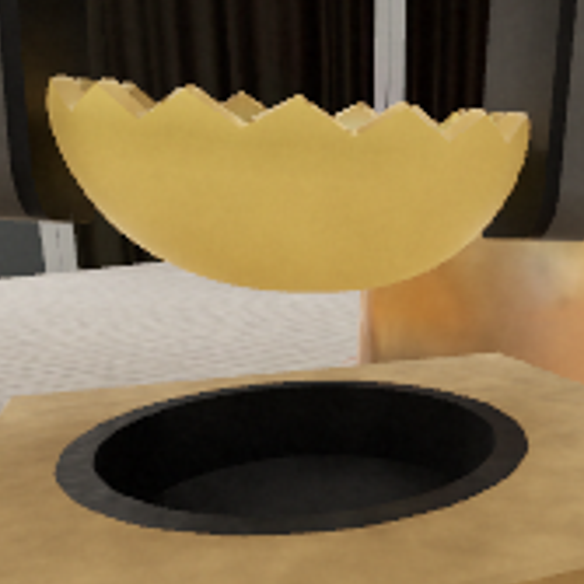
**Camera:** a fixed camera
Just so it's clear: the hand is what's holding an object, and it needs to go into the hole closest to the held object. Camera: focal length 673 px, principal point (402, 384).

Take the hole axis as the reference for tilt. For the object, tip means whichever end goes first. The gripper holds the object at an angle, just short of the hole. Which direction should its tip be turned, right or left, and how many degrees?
Right, 3 degrees
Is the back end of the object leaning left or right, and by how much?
Right, 3°
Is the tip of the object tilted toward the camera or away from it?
away
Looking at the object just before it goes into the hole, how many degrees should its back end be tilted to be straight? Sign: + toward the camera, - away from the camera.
-9°
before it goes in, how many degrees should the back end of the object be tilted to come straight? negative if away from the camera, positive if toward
-9°
